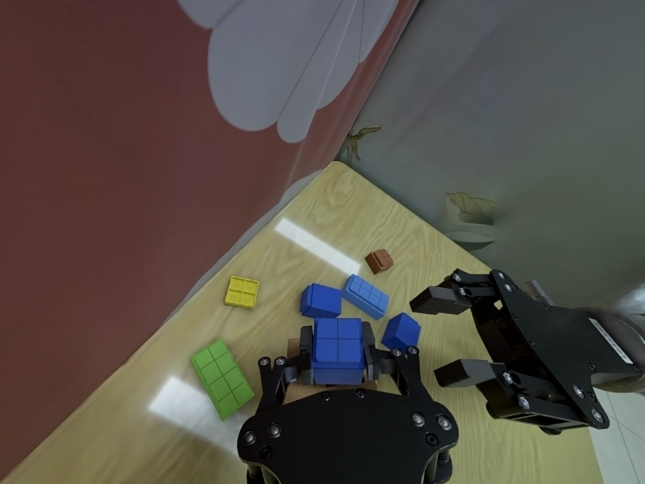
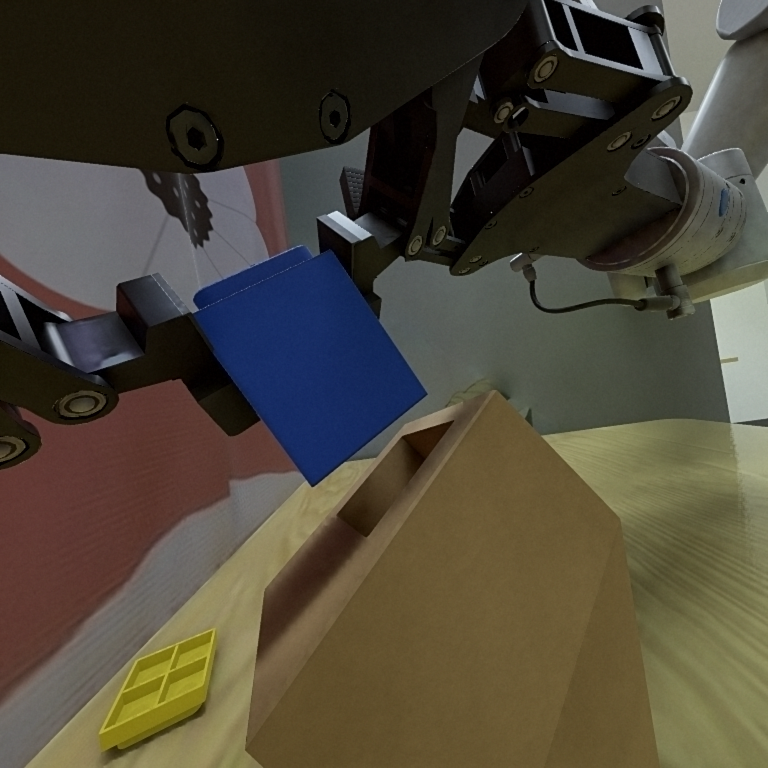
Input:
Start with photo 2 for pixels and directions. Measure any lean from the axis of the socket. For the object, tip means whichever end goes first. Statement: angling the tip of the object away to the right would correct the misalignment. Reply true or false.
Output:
true

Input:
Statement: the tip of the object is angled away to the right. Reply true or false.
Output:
false

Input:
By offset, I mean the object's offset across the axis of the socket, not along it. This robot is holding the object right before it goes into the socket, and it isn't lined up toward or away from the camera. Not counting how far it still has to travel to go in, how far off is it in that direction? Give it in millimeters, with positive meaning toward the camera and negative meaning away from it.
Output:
+4.2 mm

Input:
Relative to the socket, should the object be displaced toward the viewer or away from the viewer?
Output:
Away from the viewer

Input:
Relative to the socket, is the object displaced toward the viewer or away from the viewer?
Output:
Toward the viewer

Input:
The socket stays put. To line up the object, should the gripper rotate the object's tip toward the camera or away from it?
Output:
Rotate the tip 5° toward the camera.

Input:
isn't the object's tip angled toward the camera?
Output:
no

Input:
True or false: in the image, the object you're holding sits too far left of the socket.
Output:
False

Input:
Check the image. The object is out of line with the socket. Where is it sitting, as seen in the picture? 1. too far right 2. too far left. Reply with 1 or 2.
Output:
1

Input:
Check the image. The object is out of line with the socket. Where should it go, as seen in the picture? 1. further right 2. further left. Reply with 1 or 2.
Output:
2
